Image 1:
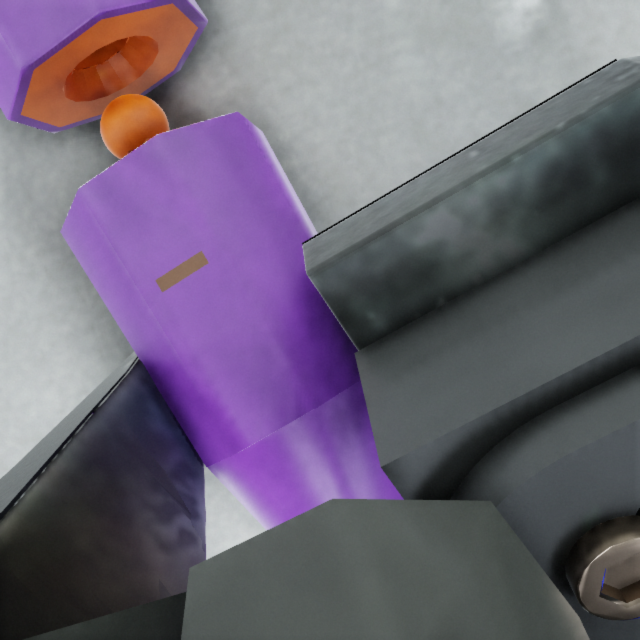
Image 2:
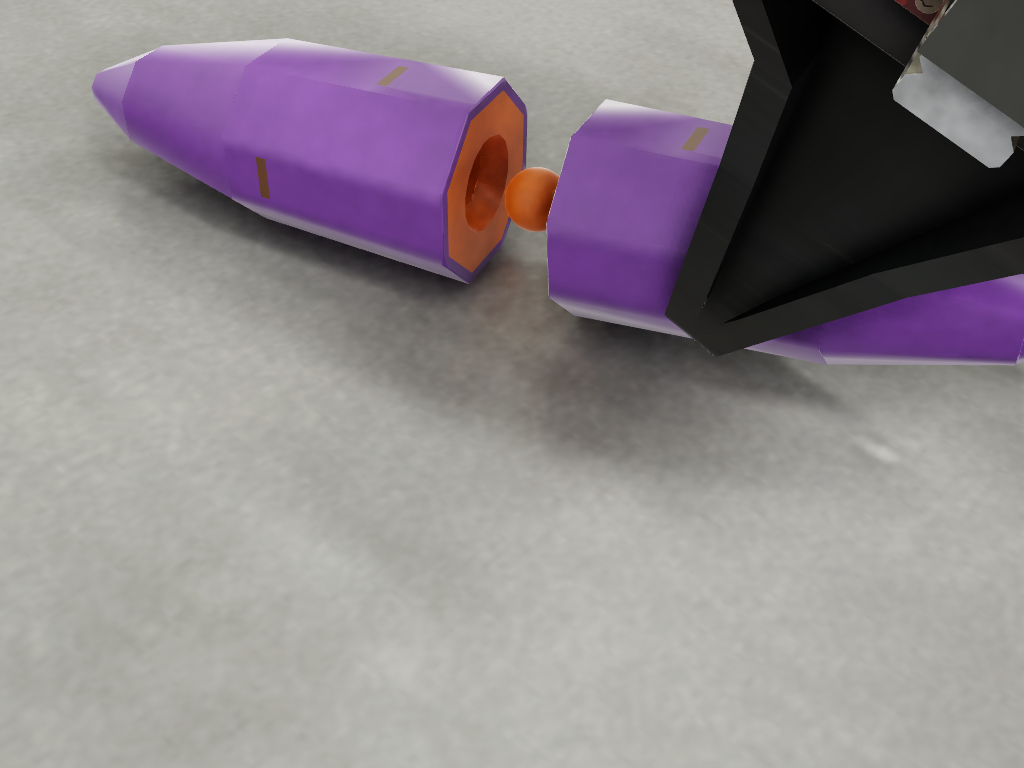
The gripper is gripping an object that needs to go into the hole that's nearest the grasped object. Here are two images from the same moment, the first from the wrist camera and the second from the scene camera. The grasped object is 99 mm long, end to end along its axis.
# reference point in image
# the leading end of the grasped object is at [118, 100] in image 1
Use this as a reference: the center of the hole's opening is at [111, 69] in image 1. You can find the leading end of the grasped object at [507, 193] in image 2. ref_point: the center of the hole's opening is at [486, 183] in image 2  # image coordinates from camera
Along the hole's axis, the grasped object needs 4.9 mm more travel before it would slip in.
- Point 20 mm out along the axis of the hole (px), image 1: [176, 173]
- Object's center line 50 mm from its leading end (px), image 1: [271, 364]
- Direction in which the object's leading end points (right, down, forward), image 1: [-0.50, -0.86, 0.05]
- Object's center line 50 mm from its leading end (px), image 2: [793, 250]
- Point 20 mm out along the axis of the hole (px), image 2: [592, 211]
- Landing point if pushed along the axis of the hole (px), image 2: [482, 187]
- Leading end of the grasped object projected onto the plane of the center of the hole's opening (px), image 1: [102, 75]
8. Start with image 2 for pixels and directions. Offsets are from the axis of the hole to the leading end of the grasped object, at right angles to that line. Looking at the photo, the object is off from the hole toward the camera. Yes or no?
Yes
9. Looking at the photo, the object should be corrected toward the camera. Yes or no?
No
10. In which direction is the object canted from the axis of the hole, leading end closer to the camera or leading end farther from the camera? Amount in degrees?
Farther, 3°
